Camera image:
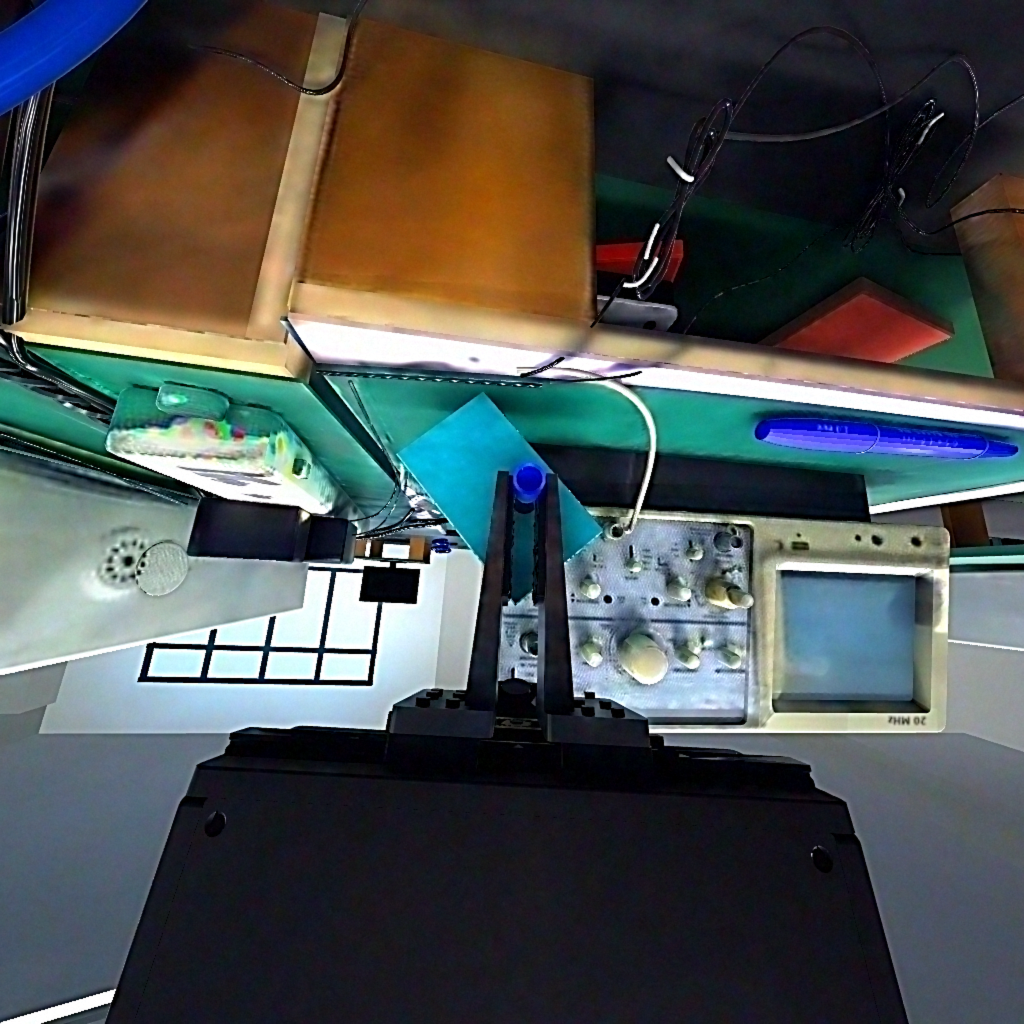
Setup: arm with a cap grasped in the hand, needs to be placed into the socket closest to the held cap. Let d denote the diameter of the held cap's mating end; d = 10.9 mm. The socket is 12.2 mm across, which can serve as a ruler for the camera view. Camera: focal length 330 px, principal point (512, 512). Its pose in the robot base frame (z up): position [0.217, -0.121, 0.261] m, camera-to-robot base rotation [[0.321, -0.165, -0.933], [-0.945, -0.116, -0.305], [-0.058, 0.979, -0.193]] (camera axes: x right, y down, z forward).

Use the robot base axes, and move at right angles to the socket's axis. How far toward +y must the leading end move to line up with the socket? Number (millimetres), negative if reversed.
0
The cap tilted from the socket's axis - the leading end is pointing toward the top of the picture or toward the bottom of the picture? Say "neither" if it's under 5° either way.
neither
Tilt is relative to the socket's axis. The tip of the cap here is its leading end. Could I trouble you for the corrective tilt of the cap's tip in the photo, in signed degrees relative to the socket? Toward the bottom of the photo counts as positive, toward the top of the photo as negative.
+4°
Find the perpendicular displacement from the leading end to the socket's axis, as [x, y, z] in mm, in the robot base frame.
[0.0, 0.0, -0.1]
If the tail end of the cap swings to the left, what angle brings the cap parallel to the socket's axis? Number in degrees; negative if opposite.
-1
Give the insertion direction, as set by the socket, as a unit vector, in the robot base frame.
[-0.95, -0.30, 0.00]
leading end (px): (526, 493)
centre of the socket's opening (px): (524, 501)
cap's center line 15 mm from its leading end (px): (527, 485)
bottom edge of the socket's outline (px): (524, 514)
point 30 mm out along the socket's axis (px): (528, 482)
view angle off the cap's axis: 11°
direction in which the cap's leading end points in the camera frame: [0.01, 0.13, 0.99]
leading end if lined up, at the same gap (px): (526, 492)
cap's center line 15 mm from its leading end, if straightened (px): (528, 482)
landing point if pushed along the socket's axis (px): (524, 501)
